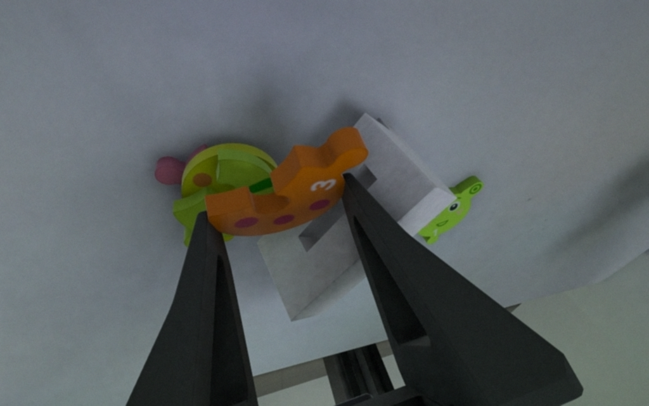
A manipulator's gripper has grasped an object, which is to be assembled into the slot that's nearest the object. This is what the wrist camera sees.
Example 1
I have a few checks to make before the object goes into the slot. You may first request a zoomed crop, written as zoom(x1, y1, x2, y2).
zoom(140, 100, 390, 350)
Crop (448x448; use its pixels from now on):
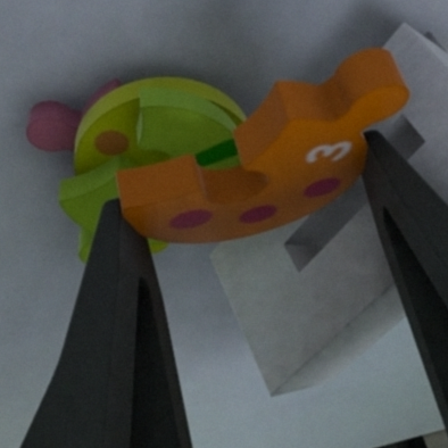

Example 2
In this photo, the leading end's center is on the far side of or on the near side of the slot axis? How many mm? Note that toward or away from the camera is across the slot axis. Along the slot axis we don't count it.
Far side, 0.2 mm

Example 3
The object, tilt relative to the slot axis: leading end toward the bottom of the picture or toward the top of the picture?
Down

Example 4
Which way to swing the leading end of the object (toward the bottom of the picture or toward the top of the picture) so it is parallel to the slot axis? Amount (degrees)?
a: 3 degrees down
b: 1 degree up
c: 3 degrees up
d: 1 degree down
c

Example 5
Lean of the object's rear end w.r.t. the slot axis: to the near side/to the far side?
Near side

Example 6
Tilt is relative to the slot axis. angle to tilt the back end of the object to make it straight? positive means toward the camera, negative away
-6°

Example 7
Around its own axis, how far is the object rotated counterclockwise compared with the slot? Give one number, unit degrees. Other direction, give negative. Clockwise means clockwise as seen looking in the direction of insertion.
-14

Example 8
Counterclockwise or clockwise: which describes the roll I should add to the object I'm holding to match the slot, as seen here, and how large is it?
Counterclockwise, 14°.
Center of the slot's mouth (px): (347,197)
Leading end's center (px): (316,193)
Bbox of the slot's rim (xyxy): [283, 113, 425, 273]
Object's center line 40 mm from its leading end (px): (189,157)
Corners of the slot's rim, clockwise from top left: (402,113), (425,141), (298,273), (283,244)
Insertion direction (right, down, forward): [0.64, 0.14, 0.76]
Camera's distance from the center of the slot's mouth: 13.4 cm
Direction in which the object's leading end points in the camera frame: [0.54, 0.17, 0.82]
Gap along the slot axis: 12.2 mm
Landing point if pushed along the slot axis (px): (347,199)
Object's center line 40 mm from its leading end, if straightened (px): (172,166)
